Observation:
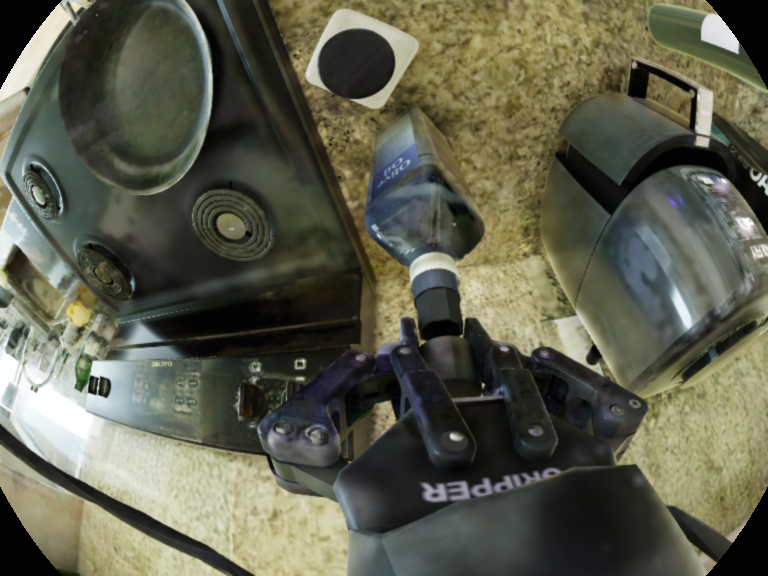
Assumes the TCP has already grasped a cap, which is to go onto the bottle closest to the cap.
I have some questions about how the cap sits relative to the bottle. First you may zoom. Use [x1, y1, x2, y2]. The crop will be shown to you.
[360, 300, 500, 440]
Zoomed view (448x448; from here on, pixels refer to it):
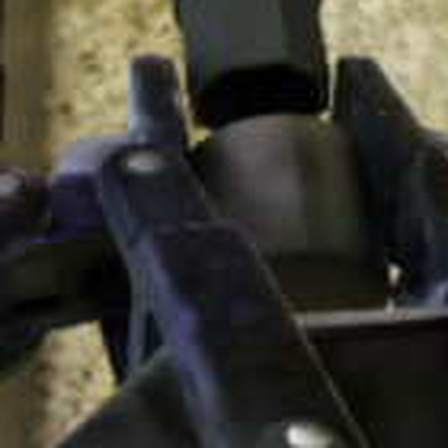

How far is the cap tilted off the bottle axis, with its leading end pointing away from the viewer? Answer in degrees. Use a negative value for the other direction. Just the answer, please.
11

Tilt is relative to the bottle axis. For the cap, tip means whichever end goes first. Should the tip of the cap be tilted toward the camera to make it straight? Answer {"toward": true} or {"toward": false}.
{"toward": true}
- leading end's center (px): [269, 180]
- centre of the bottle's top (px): [260, 101]
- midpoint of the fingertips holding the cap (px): [252, 101]
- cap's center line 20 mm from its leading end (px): [283, 282]
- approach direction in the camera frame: [0.01, -0.75, 0.66]
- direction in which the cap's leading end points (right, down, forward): [0.03, -0.61, 0.79]
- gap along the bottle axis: 17.0 mm
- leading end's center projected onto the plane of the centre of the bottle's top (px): [259, 94]
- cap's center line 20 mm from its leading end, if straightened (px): [282, 293]
